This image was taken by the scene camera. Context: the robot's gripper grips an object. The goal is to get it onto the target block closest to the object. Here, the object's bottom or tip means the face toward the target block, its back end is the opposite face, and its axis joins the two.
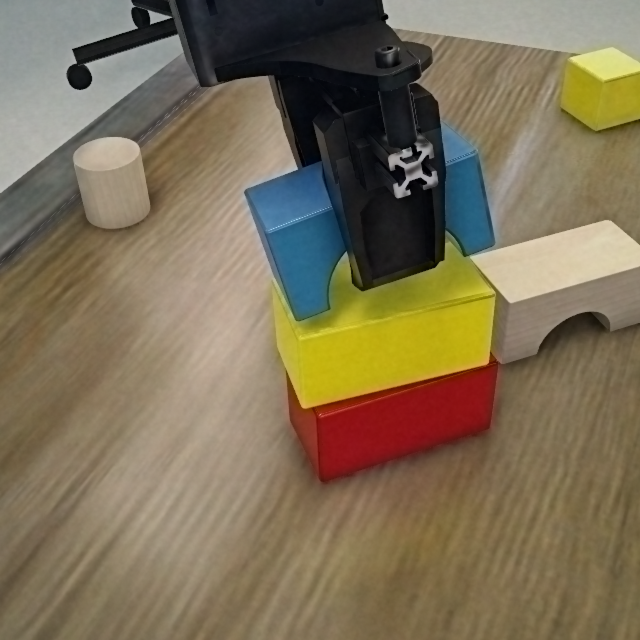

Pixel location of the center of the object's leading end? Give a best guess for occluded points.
[381, 260]
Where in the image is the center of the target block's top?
[381, 284]
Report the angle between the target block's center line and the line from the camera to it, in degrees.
52°
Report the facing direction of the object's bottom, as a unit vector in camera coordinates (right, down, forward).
[0.27, 0.80, 0.54]
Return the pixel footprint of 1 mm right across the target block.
3.4
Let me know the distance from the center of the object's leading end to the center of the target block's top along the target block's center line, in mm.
9 mm
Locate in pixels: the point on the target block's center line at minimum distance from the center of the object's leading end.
[382, 260]
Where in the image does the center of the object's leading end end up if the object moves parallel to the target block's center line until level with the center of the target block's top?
[381, 284]
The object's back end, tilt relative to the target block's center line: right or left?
Left
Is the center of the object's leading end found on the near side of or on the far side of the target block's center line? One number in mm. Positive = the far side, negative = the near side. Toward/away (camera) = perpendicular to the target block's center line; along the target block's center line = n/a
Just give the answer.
0
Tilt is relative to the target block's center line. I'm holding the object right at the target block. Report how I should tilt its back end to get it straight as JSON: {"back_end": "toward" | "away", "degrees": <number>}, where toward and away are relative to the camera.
{"back_end": "toward", "degrees": 5}
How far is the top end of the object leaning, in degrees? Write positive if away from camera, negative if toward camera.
+5°
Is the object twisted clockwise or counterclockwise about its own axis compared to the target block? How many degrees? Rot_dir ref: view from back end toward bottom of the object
Clockwise, 1°
